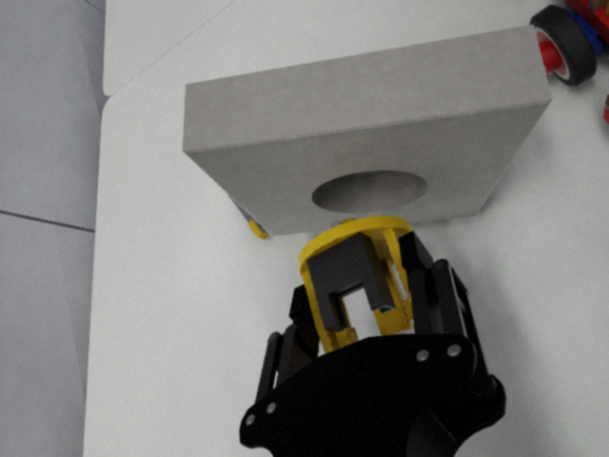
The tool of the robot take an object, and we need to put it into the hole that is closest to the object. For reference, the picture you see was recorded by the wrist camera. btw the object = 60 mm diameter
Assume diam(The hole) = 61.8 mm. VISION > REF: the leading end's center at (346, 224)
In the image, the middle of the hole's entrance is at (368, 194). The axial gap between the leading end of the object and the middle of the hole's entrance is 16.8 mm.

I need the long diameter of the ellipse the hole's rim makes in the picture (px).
117

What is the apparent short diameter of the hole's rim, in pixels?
41

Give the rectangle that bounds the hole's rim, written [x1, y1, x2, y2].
[311, 170, 427, 213]

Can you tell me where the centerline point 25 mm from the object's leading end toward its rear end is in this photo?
(361, 267)

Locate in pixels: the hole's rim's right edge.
(427, 189)

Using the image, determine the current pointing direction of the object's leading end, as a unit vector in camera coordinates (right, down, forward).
[-0.23, -0.85, 0.47]

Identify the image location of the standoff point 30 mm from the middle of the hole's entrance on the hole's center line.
(373, 248)

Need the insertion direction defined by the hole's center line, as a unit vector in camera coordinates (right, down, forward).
[-0.04, -0.96, 0.29]

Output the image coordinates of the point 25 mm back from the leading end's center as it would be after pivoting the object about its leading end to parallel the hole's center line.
(350, 271)

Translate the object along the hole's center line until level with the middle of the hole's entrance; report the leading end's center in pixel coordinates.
(344, 194)

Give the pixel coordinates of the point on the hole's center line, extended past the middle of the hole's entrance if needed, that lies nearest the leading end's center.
(371, 224)

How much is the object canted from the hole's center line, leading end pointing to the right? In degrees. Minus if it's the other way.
-13

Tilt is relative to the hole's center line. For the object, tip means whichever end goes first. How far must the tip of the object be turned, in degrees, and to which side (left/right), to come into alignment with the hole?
13 degrees, right

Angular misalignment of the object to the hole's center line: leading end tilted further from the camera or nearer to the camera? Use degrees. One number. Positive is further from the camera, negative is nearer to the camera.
+10

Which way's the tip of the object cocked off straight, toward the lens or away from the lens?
Away

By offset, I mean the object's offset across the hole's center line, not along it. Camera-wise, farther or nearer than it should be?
Nearer

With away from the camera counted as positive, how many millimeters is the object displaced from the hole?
-3.6 mm

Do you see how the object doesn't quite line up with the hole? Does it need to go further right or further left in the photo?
It needs to go further right.

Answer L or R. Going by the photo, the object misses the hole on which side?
L
